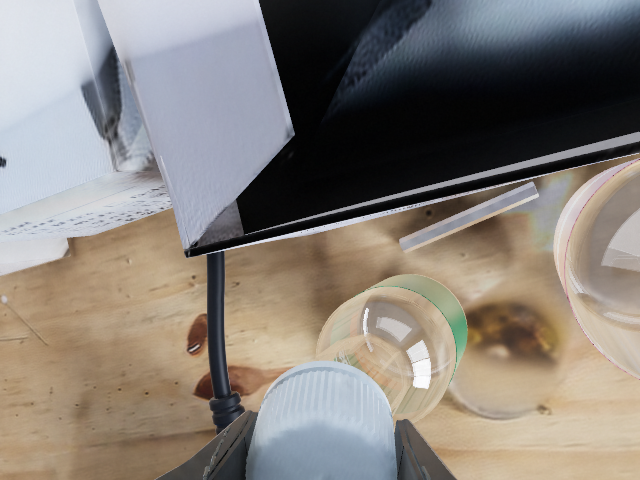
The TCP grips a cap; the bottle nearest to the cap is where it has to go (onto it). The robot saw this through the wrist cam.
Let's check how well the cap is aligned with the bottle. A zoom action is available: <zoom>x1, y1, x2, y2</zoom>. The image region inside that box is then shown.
<zoom>240, 270, 450, 480</zoom>
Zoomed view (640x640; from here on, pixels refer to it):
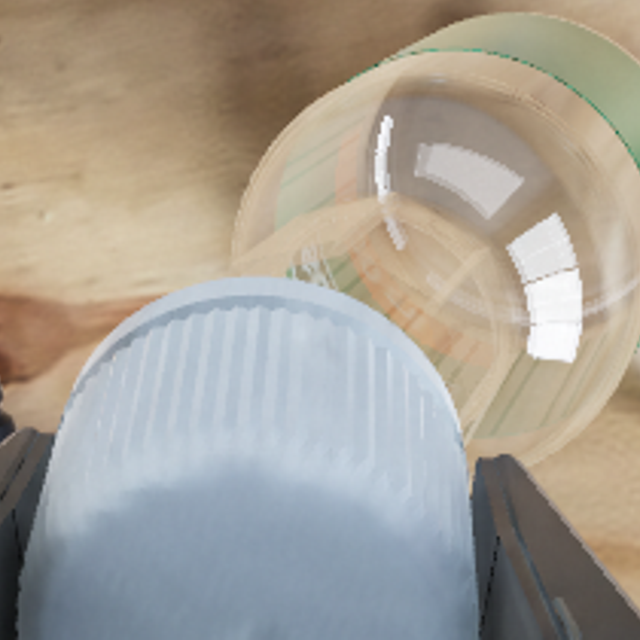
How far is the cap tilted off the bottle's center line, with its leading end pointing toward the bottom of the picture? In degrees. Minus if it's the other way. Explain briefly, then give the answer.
Leading end at [260, 461]
20 mm back along its center line: [246, 620]
If it were straight, that would be at [169, 562]
The difference has a component of 54.0 px toward the bottom of the picture
At about 14.26 px/mm, that's 54.0 / 14.26 = 3.8 mm
Its rear end leans asin(3.8 / 20) = 11° that way, so its leading end points toward the top of the picture
Answer: -11
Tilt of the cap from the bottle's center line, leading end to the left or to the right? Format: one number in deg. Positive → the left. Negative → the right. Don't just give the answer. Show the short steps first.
Leading end at [260, 461]
20 mm back along its center line: [246, 620]
If it were straight, that would be at [169, 562]
The difference has a component of 72.8 px to the right
At about 13.97 px/mm, that's 72.8 / 13.97 = 5.2 mm
Its rear end leans asin(5.2 / 20) = 15° that way, so its leading end points to the left
Answer: 15
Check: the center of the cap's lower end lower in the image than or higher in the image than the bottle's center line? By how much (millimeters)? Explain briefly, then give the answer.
Leading end at [260, 461], bottle at [321, 390]
Gap along the axis ≈ 16.6 mm
Pushed straight on, it lands at [320, 394]
Its miss has a component of 4.9 px toward the bottom of the picture
Scale that way ≈ 11.3 px/mm
Offset = 4.9 / 11.3 = 0.4 mm
Answer: Lower, 0.4 mm
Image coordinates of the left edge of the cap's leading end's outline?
[60, 466]
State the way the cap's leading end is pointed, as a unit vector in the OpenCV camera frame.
[0.06, -0.26, 0.96]
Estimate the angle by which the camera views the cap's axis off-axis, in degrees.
32°
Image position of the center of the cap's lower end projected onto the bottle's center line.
[262, 455]
